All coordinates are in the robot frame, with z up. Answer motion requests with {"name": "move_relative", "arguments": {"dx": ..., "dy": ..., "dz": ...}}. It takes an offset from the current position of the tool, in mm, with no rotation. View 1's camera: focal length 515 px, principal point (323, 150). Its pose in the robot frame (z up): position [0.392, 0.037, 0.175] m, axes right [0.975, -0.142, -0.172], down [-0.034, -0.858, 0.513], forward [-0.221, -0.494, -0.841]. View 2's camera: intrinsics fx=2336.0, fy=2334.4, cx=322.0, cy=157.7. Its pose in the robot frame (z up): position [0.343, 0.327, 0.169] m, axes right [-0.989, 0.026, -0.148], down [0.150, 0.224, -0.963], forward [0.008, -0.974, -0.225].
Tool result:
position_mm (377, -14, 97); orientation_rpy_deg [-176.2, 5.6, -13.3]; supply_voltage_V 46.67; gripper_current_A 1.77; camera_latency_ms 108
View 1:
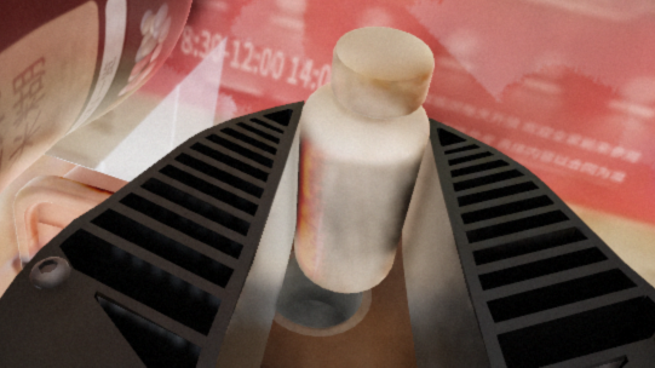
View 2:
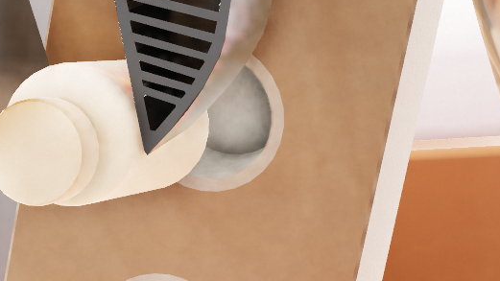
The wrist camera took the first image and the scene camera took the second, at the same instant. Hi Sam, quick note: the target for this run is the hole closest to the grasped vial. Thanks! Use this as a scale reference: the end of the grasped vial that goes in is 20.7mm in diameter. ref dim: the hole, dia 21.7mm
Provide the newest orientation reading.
[-176.2, 5.6, -13.3]
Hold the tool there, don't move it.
{"name": "move_relative", "arguments": {"dx": 0, "dy": 0, "dz": 0}}
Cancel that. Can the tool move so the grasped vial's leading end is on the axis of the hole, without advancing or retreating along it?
{"name": "move_relative", "arguments": {"dx": -5, "dy": 1, "dz": -3}}
